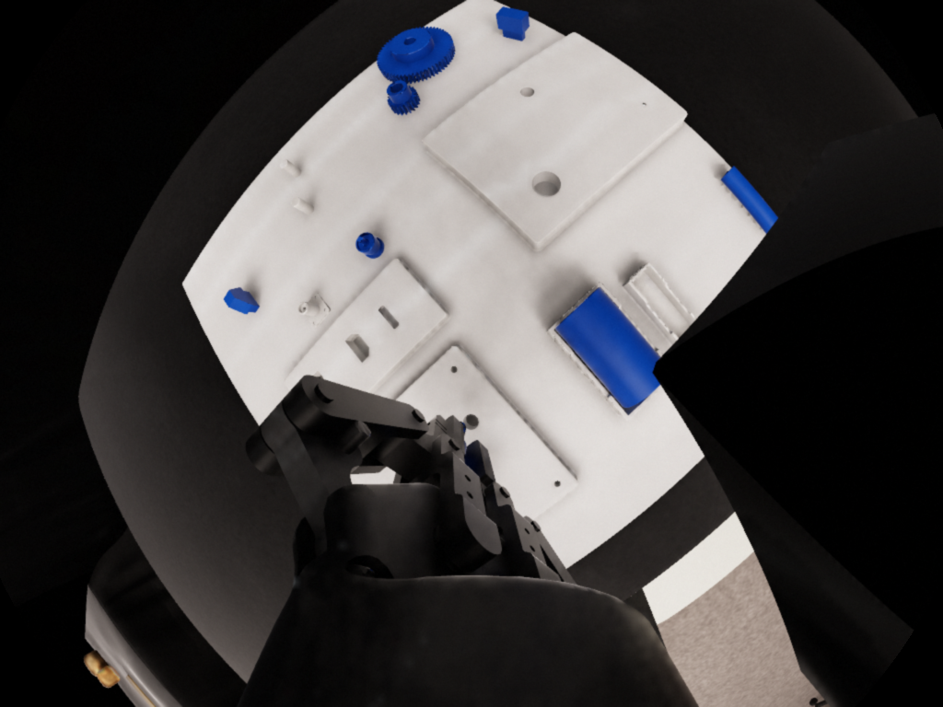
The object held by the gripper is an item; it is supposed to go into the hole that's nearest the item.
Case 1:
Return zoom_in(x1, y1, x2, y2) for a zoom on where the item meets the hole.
zoom_in(420, 370, 520, 470)
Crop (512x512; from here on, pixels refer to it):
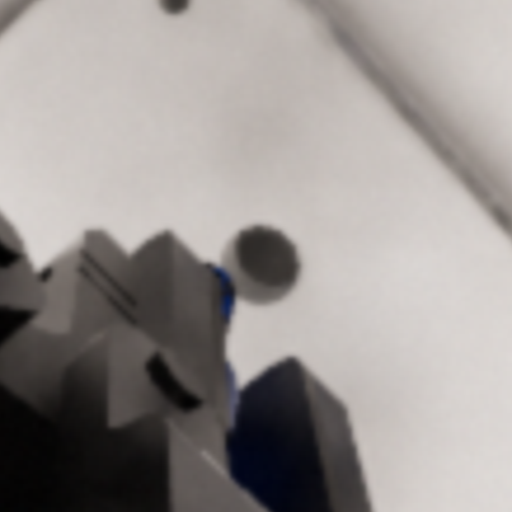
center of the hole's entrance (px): [259, 265]
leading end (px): [197, 292]
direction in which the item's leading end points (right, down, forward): [0.08, -0.26, 0.96]
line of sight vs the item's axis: 28°
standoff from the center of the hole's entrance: 14.4 mm
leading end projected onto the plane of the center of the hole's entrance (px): [223, 265]
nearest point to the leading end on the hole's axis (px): [236, 292]
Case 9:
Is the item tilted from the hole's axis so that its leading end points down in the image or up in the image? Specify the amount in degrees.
Unclear from this view: probably between 41° up and 18° down. A closer look or another angle would help.
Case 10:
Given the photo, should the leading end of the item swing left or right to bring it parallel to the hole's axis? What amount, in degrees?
Hard to tell from this view: somewhere between 43° left and 16° right. A closer look or another angle would help.
